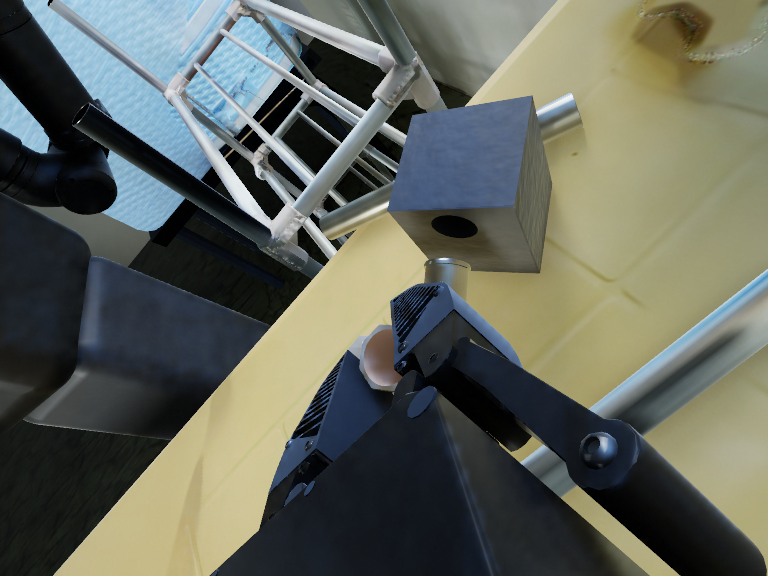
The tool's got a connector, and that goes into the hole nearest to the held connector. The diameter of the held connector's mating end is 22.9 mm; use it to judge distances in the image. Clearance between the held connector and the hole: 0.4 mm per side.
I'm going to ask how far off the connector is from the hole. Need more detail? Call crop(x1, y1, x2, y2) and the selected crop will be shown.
crop(410, 170, 510, 270)
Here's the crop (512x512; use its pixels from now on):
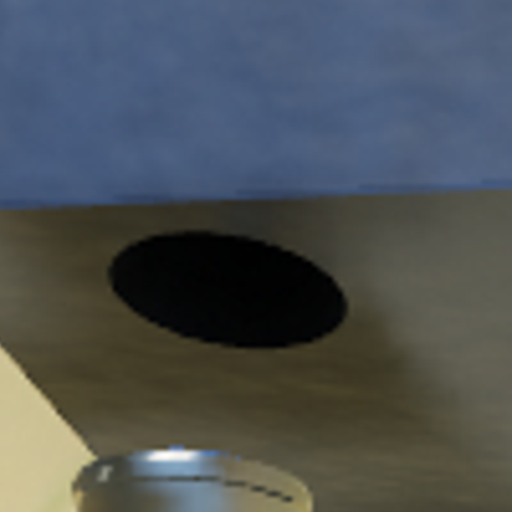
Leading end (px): (193, 460)
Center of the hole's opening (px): (226, 293)
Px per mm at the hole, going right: 10.2
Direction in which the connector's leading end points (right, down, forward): [0.11, -0.97, 0.21]
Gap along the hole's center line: 18.6 mm
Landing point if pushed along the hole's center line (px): (229, 290)
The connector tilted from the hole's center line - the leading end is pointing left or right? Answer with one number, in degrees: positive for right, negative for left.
-6.7
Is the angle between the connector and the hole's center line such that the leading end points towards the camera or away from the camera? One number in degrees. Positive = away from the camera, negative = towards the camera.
-5.8
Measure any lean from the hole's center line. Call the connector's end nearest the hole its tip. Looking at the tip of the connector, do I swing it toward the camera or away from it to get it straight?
Away
